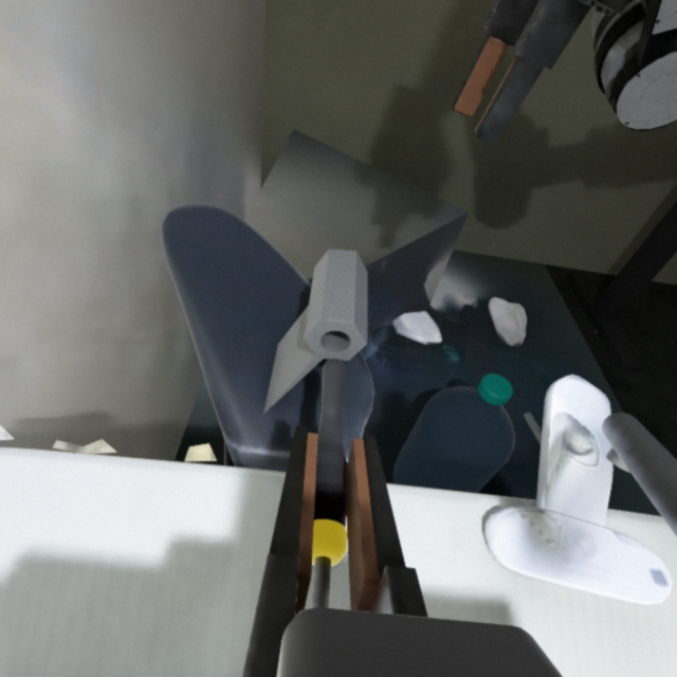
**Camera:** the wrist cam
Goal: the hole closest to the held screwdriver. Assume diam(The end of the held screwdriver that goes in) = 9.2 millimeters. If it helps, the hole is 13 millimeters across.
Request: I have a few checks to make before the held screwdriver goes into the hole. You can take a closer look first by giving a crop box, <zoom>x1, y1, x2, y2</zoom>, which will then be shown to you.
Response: <zoom>260, 300, 420, 460</zoom>
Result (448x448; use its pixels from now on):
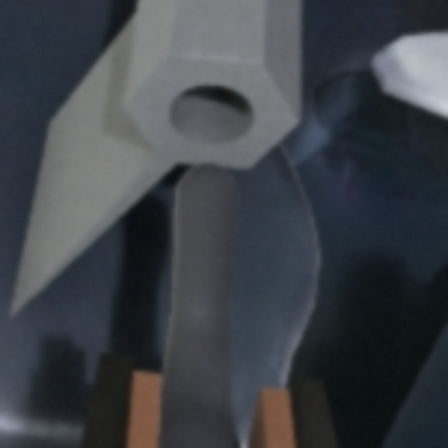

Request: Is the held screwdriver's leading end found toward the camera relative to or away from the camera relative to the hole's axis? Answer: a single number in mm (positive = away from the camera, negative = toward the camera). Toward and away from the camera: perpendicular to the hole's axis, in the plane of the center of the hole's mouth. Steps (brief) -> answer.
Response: Leading end at (208, 175), hole at (211, 115)
Gap along the axis ≈ 12.1 mm
Pushed straight in, it lands at (213, 115)
Its miss has a component of 0.4 px away from the camera
Scale that way ≈ 4.54 px/mm
Offset = 0.4 / 4.54 = 0.1 mm
=> 0.1

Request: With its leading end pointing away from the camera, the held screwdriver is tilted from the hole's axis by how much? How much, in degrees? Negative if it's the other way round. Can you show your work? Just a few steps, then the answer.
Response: If it were straight, the held screwdriver would be seen about 49° from end-on
It's seen about 42° from end-on
Its back end leans 49 - 42 = 7° toward the camera, so its leading end points away from the camera
=> 7

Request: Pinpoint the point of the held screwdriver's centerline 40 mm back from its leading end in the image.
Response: (195, 400)

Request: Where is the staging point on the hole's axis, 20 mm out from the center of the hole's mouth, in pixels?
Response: (204, 217)

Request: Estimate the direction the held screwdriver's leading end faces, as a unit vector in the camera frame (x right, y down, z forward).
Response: [0.03, -0.62, 0.78]

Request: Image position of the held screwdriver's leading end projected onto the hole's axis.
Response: (207, 175)

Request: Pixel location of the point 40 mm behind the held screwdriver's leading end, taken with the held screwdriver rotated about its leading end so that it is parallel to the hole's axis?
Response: (190, 423)
